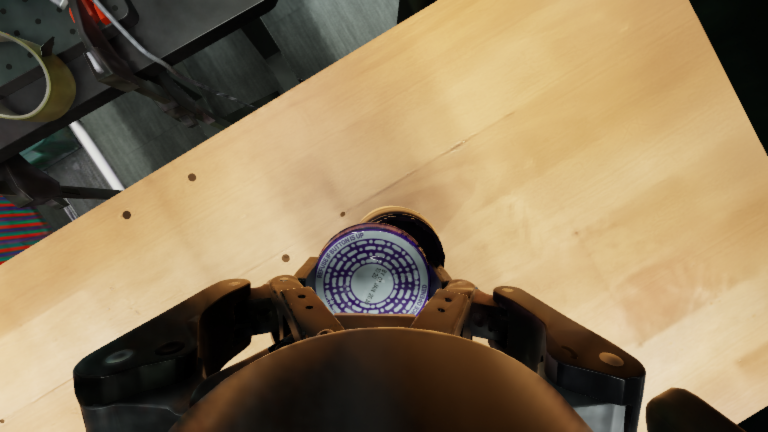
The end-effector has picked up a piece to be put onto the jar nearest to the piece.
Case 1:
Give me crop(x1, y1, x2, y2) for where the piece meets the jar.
crop(280, 150, 510, 380)
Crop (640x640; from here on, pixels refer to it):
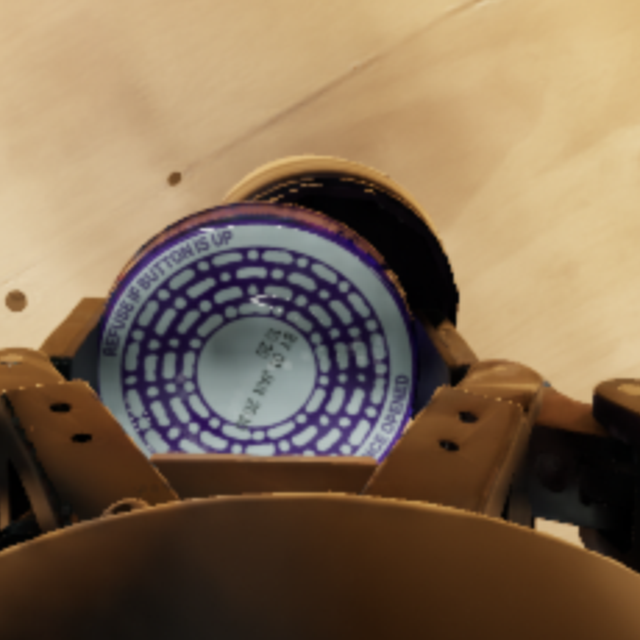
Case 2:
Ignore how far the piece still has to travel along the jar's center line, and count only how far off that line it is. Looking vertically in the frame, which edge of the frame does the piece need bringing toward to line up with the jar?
The top edge
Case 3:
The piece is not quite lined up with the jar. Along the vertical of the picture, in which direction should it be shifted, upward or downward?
Upward
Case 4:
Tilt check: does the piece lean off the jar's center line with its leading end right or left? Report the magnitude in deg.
1° left
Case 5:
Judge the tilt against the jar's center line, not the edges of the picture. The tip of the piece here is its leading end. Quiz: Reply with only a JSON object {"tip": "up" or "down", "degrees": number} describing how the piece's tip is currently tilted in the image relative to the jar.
{"tip": "up", "degrees": 10}
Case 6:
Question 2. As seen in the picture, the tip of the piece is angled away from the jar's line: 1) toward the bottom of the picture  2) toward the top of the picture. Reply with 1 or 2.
2
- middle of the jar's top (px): [329, 315]
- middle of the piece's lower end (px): [257, 355]
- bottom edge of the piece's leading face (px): [257, 497]
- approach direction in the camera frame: [-0.03, -0.04, 1.00]
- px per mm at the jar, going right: 4.4
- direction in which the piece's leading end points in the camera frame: [-0.04, -0.21, 0.98]
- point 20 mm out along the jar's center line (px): [337, 337]
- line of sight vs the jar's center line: 13°
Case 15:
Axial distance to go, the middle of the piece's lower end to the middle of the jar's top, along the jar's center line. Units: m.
Unclear from nearly end-on: probably 0.0000 to 0.0170 m. A look from the side would help.
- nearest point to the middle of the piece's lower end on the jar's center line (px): [333, 327]
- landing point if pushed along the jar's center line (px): [257, 341]
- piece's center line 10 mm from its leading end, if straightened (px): [256, 368]
